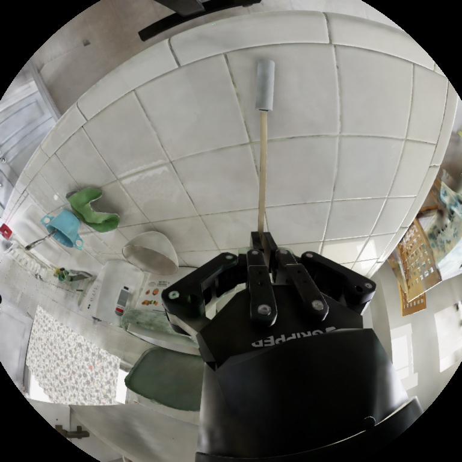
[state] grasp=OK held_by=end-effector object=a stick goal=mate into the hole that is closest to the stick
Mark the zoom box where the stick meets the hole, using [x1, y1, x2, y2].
[220, 80, 320, 180]
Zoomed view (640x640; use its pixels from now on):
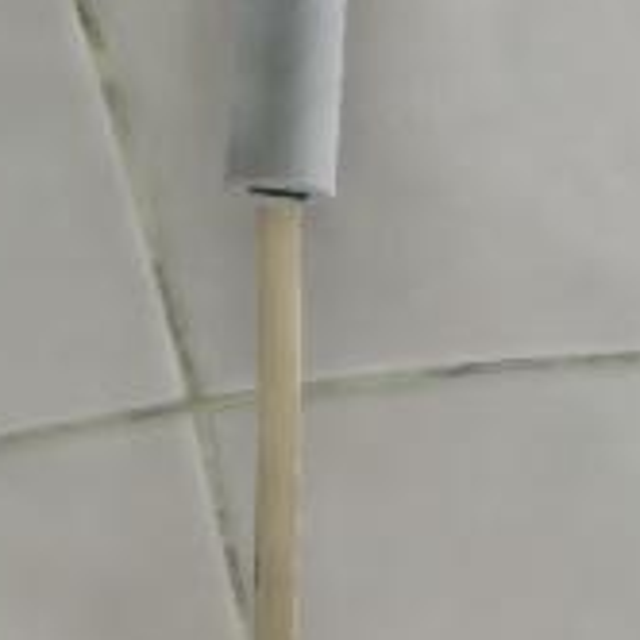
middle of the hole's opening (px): (278, 193)
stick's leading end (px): (277, 207)
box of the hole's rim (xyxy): [247, 186, 309, 200]
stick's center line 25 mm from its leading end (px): (278, 384)
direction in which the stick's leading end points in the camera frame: [0.00, -0.94, -0.35]
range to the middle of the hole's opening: 17.0 cm
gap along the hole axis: 3.1 mm
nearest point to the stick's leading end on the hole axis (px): (276, 213)
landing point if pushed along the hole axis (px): (278, 186)
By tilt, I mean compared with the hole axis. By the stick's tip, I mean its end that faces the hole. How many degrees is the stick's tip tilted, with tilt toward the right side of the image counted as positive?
-4°
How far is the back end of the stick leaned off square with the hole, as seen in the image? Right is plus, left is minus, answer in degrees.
4°
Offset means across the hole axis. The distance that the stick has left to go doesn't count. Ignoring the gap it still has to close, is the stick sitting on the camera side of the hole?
Yes
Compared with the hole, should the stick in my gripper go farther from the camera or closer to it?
It should go farther from the camera.
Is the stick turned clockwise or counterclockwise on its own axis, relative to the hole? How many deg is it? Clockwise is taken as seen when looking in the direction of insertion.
Unclear from this view: probably between 19 degrees clockwise and 24 degrees counterclockwise. I'd look again from closer, or from another side.
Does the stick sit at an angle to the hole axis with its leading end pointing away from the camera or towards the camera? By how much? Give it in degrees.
2 degrees away
